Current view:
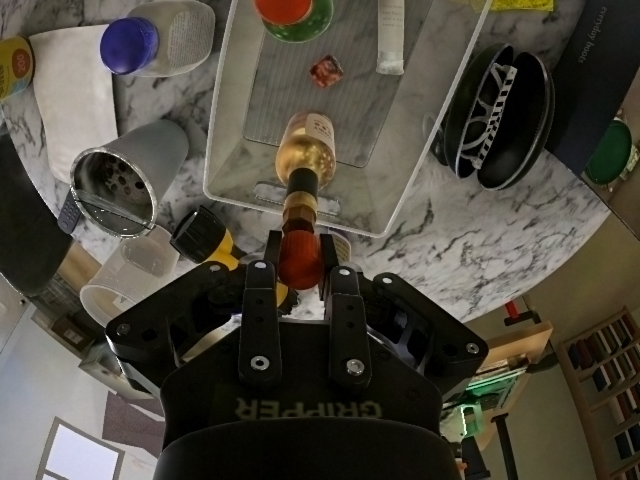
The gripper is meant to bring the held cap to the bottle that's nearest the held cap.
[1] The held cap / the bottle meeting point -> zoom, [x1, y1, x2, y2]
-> [230, 200, 340, 310]
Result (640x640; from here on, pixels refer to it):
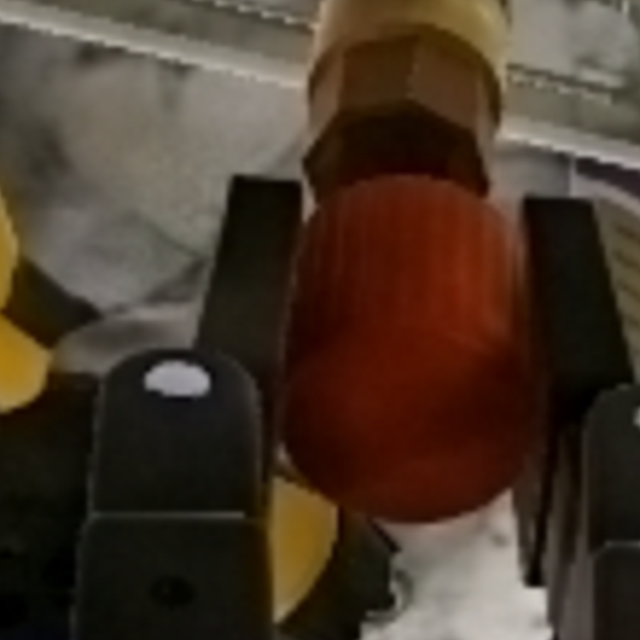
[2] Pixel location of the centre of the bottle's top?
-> [396, 176]
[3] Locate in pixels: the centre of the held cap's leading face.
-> [410, 279]
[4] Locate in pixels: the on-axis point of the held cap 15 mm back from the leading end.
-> [407, 373]
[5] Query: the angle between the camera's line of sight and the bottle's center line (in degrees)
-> 38
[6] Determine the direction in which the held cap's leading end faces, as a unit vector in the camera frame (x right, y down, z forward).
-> [-0.03, -0.52, 0.85]
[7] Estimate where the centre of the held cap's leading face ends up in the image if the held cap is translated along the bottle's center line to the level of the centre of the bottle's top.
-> [417, 201]
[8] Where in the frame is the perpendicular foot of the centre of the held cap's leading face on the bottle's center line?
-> [388, 254]
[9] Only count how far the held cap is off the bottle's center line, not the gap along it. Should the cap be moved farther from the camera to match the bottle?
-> No
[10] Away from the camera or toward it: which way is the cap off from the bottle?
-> away
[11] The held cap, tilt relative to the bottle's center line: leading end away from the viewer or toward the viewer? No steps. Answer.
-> away
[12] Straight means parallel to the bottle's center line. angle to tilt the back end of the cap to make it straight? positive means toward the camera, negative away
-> -8°
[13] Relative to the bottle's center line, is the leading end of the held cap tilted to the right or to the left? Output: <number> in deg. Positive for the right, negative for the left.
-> -1
